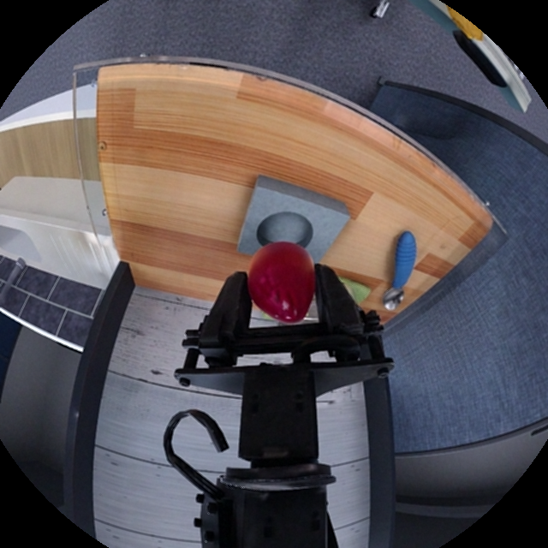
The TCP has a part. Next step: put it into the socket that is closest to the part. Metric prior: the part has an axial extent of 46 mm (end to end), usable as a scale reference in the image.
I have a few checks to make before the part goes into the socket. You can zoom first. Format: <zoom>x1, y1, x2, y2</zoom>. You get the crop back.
<zoom>200, 170, 400, 370</zoom>
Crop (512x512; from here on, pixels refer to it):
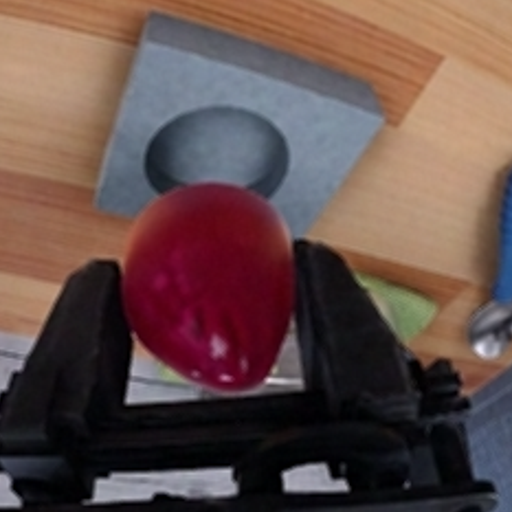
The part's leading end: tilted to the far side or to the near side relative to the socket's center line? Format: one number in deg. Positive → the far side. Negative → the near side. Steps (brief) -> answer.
If it were straight, the part would be seen about 50° from end-on
It's seen about 33° from end-on
Its tail end leans 50 - 33 = 17° to the near side, so its leading end points to the far side
Answer: 17
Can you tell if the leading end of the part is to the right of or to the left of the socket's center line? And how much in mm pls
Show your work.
Leading end at x=208, y=254, socket at x=217, y=165
Gap along the axis ≈ 34.2 mm
Pushed straight in, it lands at x=206, y=166
Its miss has a component of 10.9 px left
Scale that way ≈ 3.38 px/mm
Offset = 10.9 / 3.38 = 3.2 mm
Answer: 3.2 mm left
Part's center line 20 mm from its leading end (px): x=208, y=303
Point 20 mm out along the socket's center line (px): x=219, y=213
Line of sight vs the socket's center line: 41°
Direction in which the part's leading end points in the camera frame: [0.03, -0.57, 0.82]
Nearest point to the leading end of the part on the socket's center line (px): x=221, y=253
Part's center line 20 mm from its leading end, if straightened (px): x=210, y=320
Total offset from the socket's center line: 3.3 mm
